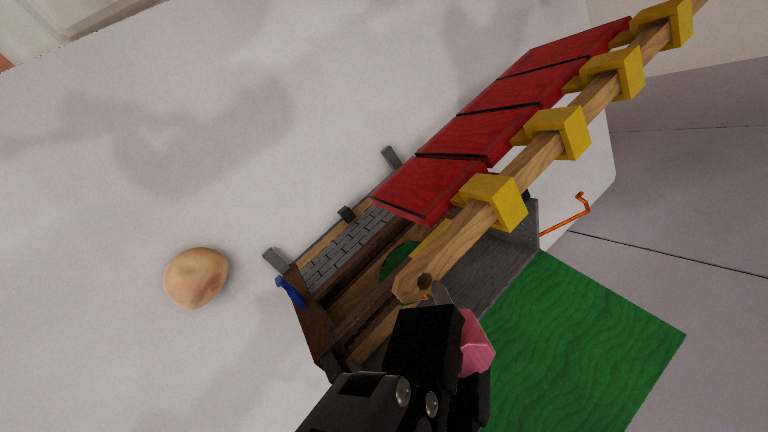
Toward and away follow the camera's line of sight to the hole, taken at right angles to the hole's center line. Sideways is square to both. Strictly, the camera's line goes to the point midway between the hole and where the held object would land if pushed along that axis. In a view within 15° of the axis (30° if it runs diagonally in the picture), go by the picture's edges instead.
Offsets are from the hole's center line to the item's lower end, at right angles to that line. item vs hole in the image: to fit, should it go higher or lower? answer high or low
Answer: low
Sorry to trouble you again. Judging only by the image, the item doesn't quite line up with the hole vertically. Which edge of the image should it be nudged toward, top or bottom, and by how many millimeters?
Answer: Bottom, 2 mm
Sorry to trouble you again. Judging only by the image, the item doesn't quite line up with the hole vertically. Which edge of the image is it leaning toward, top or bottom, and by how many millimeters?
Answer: Top, 2 mm
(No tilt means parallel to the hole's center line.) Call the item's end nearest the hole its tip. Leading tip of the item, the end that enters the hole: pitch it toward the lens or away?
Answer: Toward the lens
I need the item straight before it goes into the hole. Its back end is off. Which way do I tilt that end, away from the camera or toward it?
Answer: Away from the camera.
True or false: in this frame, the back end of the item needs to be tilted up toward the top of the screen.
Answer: True
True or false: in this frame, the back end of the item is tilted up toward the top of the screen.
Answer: False
